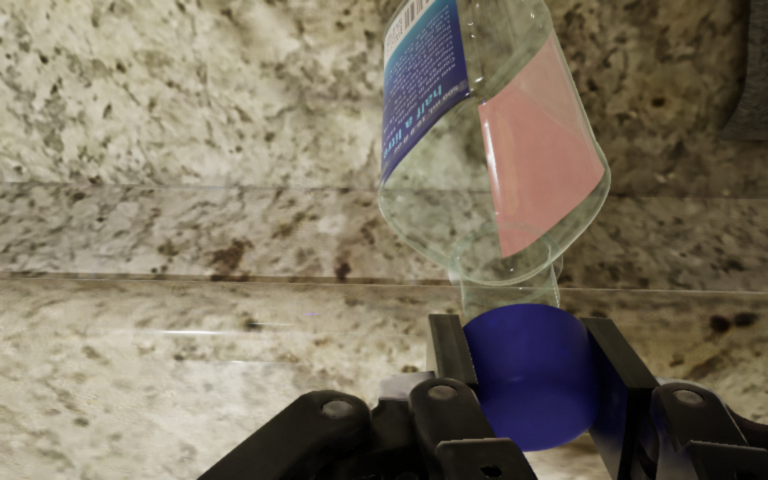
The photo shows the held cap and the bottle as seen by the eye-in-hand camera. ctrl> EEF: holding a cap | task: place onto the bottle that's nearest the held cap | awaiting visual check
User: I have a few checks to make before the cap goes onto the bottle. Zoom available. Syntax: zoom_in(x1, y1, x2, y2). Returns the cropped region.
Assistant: zoom_in(410, 90, 740, 420)
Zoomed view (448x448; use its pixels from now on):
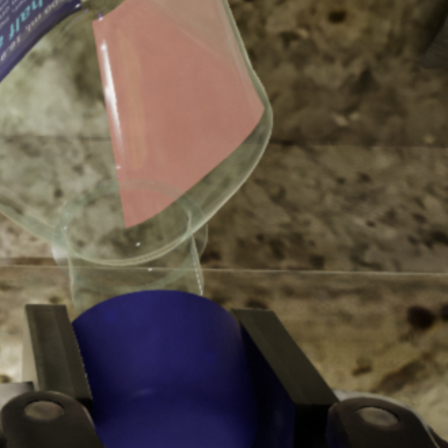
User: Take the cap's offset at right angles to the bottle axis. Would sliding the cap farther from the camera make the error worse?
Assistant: No
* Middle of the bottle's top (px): x=137, y=291
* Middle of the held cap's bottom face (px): x=148, y=349
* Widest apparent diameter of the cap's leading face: 184 px
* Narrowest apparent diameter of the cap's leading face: 113 px
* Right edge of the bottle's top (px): x=204, y=281
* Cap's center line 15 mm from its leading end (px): x=160, y=423
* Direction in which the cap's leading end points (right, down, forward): [0.01, -0.68, 0.73]
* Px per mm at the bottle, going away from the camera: 3.5
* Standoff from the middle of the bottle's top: 21.1 mm
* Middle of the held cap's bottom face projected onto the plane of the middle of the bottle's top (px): x=134, y=262
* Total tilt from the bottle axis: 1 degree
